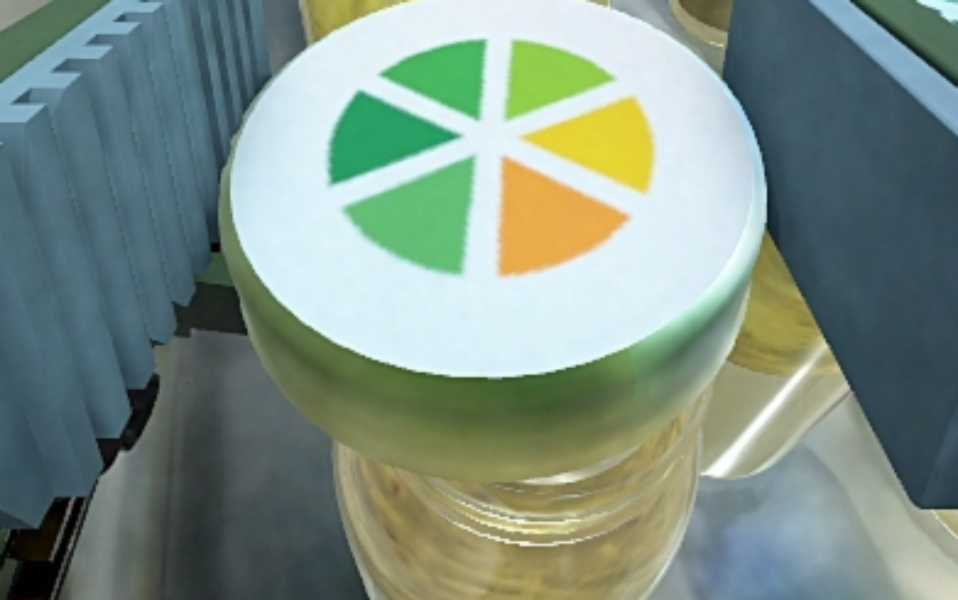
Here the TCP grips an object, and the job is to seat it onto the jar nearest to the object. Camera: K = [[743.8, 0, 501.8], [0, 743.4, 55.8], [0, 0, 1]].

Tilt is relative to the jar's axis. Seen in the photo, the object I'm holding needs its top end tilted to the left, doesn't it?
No
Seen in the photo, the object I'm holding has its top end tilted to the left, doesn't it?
Yes
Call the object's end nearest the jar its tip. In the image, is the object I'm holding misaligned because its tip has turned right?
Yes
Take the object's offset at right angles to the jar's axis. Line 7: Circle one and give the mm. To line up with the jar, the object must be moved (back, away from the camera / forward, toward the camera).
Back, away from the camera, 2.3 mm
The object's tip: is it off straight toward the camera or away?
Toward, by 5°.
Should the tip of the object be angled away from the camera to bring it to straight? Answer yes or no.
yes
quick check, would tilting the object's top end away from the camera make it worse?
yes
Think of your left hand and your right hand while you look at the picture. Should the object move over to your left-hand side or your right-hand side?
It should move over to the right-hand side.
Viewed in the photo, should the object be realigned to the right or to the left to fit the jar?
Right
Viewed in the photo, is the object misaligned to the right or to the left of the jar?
Left
